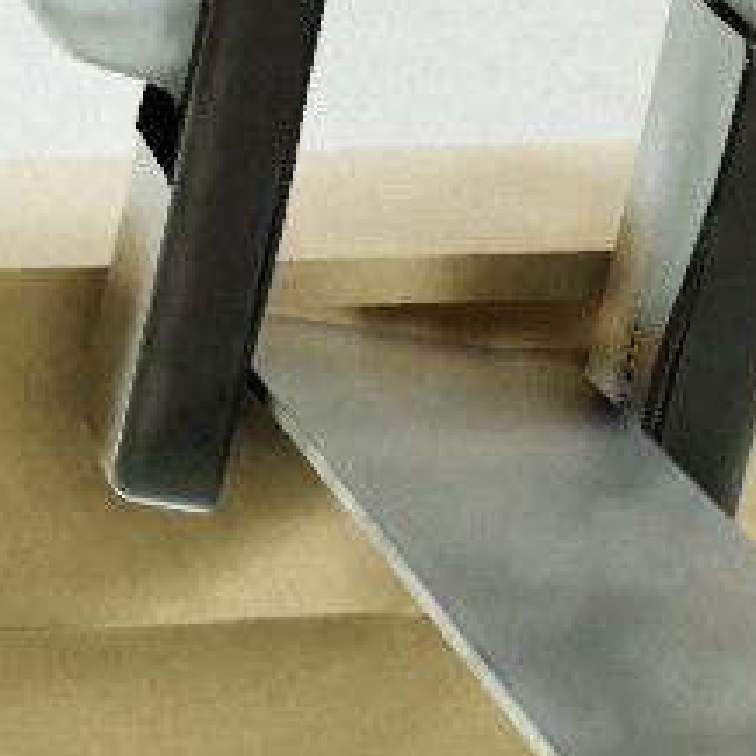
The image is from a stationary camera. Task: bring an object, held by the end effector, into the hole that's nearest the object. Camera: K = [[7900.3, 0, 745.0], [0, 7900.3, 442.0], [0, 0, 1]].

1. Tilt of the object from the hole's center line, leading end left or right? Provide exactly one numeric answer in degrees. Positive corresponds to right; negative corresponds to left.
0
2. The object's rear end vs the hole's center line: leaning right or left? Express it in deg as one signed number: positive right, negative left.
0
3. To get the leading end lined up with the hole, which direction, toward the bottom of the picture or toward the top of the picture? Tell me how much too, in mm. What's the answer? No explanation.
up, 0.4 mm
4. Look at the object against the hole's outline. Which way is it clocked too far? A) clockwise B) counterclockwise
A
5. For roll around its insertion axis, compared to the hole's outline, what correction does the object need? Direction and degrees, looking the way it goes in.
Counterclockwise 11°
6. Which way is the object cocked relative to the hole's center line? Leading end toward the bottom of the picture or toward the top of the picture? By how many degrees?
down, 1°
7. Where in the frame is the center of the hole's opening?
(468, 326)
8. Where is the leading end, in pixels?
(384, 338)
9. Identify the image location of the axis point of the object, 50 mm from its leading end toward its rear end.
(516, 486)
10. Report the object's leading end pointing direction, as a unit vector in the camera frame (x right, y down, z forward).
[-0.21, -0.19, 0.96]
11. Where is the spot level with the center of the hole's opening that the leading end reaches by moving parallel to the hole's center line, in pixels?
(381, 335)
